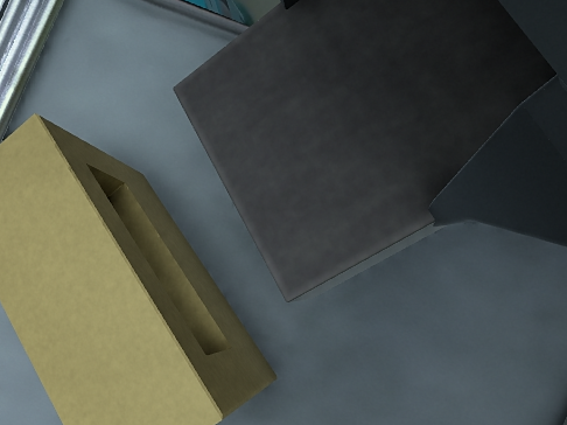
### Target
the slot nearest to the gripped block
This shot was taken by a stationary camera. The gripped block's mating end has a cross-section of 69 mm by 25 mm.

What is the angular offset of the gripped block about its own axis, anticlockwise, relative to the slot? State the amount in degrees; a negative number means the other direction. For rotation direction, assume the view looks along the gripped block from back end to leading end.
-1

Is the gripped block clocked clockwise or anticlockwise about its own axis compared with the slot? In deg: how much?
1° clockwise

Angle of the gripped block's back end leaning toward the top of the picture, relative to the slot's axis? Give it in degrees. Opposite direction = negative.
-4

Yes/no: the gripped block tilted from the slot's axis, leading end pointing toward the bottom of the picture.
No

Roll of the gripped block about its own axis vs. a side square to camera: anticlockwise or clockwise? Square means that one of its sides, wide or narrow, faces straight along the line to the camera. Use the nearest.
Clockwise

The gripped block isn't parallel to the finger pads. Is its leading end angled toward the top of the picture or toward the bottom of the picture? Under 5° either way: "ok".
ok

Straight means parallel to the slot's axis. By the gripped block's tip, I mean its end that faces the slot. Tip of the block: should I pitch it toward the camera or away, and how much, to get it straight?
Toward, 9°

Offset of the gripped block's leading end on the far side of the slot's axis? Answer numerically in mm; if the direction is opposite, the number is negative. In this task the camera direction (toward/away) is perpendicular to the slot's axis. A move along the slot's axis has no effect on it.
-9

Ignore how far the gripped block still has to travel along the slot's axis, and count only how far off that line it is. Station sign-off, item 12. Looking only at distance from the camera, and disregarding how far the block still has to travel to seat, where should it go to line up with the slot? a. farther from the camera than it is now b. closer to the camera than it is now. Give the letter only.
a
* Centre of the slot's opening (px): [160, 257]
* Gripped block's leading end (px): [241, 195]
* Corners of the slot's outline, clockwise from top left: [85, 163], [125, 182], [232, 348], [206, 355]
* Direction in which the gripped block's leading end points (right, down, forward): [-0.80, 0.51, 0.33]
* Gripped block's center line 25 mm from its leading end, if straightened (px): [312, 140]
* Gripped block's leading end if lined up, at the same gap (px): [243, 193]
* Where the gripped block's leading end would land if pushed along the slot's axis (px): [154, 262]
